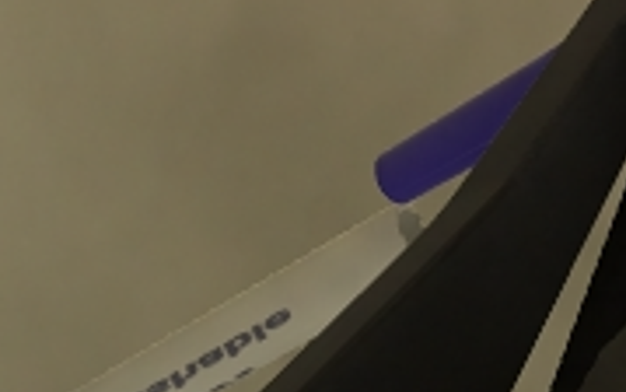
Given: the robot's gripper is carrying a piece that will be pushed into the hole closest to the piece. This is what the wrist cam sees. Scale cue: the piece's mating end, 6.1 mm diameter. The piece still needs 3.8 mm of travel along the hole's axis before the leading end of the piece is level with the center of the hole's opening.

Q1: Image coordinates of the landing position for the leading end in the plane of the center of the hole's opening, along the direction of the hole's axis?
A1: [368, 193]
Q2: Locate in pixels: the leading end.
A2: [397, 176]
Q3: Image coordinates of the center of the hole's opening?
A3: [415, 234]
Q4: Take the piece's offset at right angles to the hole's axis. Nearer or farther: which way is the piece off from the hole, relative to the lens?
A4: Nearer
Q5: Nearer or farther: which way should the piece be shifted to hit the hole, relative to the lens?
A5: Farther
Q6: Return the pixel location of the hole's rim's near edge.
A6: [405, 241]
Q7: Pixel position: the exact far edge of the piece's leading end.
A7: [415, 166]
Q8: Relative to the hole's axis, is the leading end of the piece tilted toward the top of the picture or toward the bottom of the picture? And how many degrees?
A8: 0.8 degrees up
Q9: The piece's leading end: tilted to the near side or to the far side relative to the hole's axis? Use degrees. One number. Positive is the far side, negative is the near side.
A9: 26.3
